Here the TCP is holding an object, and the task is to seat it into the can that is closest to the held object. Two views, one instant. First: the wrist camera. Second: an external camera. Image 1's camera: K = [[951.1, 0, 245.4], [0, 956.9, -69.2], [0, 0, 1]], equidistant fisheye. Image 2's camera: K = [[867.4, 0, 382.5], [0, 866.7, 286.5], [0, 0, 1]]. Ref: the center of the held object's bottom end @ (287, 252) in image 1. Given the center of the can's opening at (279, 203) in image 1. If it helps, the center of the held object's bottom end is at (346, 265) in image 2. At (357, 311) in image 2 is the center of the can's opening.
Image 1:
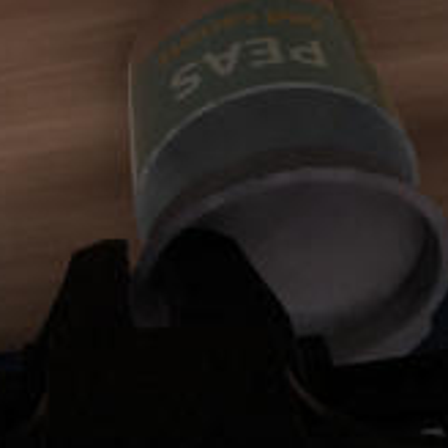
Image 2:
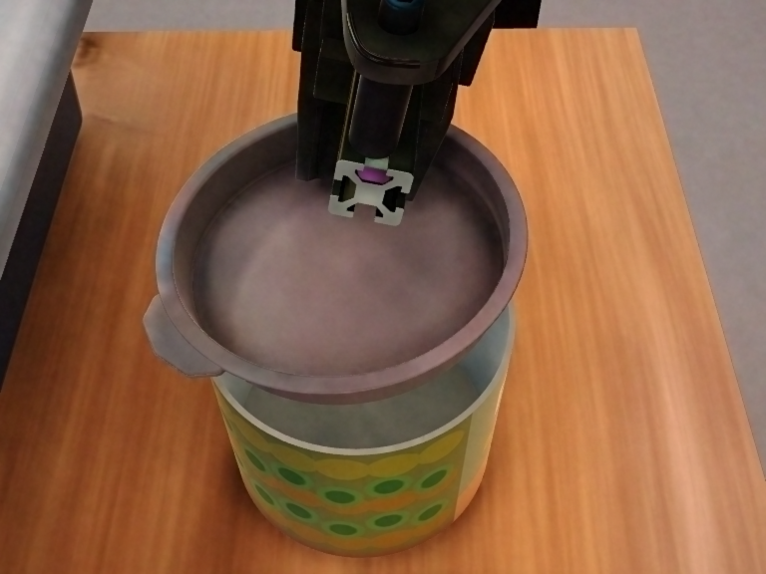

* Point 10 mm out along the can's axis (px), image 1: (287, 233)
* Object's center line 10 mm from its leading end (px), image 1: (296, 288)
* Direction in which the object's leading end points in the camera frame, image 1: [-0.14, -0.47, 0.87]
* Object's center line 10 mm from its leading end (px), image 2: (340, 231)
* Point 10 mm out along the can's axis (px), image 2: (356, 281)
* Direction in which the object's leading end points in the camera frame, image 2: [0.08, 0.59, 0.80]
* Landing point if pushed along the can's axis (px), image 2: (348, 308)
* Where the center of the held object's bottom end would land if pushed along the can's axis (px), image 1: (277, 210)
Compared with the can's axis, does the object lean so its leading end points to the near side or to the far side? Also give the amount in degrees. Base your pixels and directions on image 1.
4 degrees to the near side
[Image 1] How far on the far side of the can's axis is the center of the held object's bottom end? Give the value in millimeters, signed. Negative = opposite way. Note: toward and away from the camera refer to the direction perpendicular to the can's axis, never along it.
1.7
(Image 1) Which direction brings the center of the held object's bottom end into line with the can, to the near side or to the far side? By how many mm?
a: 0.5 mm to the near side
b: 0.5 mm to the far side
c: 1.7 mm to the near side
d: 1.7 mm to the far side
c
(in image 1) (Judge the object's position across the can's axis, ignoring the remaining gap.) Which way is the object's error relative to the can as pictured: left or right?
Left
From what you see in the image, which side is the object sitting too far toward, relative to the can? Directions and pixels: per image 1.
The left
